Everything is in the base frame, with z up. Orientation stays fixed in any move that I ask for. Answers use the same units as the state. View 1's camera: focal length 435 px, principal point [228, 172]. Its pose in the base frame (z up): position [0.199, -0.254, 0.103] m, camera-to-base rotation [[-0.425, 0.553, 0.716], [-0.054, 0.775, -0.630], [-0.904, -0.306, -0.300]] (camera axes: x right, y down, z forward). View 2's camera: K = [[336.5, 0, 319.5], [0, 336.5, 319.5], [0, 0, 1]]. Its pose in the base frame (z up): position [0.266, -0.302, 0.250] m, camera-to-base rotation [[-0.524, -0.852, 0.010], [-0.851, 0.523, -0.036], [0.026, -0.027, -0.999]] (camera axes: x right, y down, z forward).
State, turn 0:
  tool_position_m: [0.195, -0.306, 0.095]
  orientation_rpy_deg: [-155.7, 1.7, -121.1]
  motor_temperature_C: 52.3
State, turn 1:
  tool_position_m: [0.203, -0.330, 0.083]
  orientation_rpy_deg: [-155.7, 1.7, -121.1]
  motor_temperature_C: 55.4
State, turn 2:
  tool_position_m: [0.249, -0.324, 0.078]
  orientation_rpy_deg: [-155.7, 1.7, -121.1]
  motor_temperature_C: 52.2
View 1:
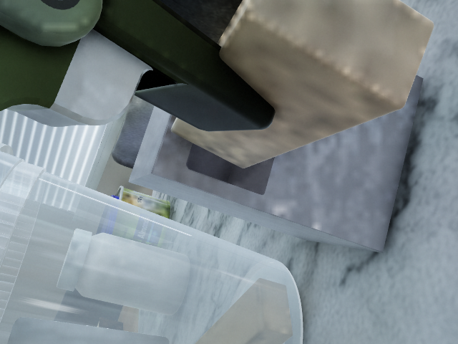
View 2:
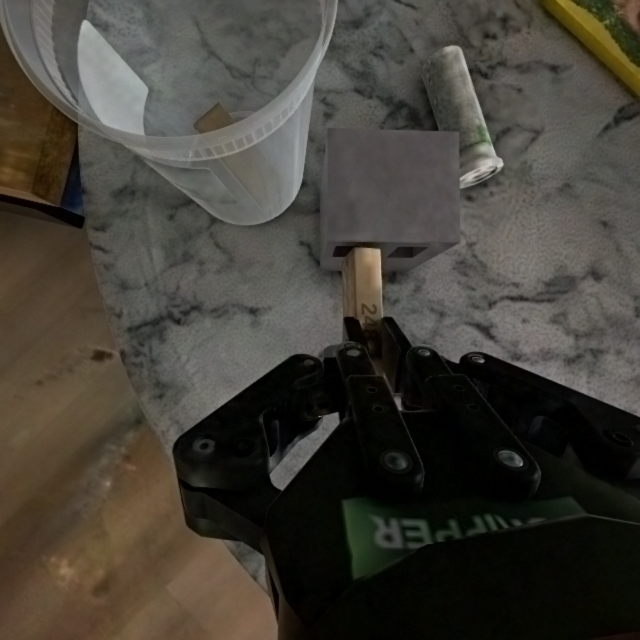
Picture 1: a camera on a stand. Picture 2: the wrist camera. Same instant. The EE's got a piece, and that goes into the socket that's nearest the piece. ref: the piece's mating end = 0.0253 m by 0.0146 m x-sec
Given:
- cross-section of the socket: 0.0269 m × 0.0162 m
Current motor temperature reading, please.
52.2 C

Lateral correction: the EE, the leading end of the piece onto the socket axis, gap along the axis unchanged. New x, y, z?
[0.252, -0.319, 0.070]

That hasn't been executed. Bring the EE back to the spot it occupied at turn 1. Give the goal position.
[0.203, -0.330, 0.083]
